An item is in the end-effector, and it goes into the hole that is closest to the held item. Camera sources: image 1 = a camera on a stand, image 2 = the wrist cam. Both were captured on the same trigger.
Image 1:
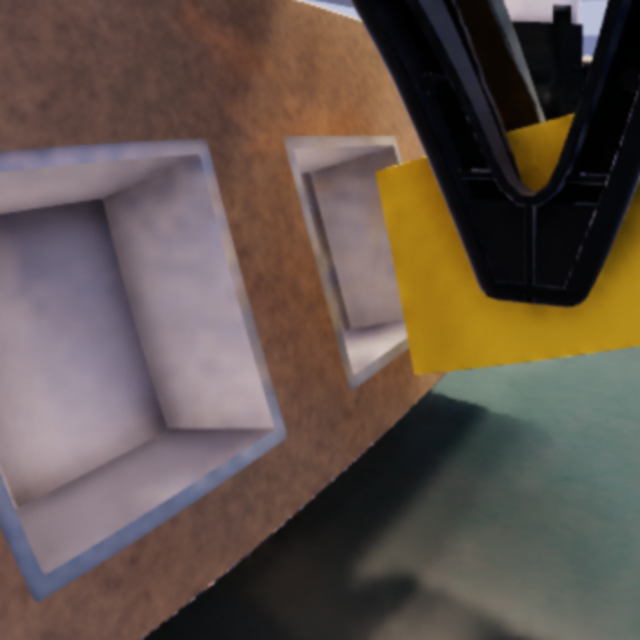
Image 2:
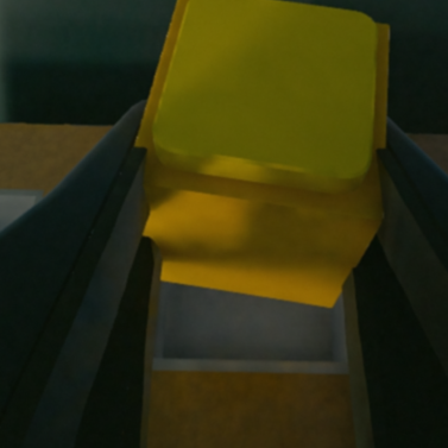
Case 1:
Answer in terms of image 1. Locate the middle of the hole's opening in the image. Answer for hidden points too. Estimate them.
(376, 244)
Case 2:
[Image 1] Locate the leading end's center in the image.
(436, 266)
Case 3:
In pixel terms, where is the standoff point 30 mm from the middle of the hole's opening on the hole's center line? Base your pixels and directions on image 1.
(534, 208)
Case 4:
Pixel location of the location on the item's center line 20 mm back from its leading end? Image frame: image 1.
(546, 243)
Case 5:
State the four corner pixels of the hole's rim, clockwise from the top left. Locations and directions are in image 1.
(293, 148), (393, 145), (437, 315), (353, 375)
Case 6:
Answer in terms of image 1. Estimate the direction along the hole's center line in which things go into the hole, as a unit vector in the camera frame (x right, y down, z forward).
[-0.81, 0.18, 0.55]
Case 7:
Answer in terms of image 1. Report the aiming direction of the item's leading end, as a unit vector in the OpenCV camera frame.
[-0.80, 0.18, 0.57]
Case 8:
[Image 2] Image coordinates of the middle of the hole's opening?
(251, 261)
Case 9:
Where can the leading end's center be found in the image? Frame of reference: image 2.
(255, 211)
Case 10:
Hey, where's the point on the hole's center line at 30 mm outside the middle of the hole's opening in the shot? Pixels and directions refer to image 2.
(256, 195)
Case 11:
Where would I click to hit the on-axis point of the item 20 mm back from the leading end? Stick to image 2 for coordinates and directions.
(261, 160)
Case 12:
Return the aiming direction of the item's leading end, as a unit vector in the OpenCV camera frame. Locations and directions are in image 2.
[-0.05, 0.53, 0.85]
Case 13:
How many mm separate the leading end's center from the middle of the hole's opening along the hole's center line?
10.6 mm
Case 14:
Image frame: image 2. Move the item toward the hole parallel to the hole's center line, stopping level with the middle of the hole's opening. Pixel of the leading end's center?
(254, 233)
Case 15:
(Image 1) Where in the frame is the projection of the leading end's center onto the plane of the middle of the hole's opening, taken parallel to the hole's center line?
(384, 277)
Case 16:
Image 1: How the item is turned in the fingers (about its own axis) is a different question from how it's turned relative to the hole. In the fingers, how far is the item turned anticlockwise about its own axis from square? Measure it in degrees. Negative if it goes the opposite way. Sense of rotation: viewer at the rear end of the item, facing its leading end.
-8
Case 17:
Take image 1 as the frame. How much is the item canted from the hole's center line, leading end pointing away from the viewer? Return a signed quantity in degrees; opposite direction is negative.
1
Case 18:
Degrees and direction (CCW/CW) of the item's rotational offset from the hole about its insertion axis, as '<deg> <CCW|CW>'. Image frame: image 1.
8 CW
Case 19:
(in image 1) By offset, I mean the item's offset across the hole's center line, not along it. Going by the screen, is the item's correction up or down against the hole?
The correction is up on the screen.
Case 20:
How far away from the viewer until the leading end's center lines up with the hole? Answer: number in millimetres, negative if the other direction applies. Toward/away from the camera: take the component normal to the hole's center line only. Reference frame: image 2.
-6.1
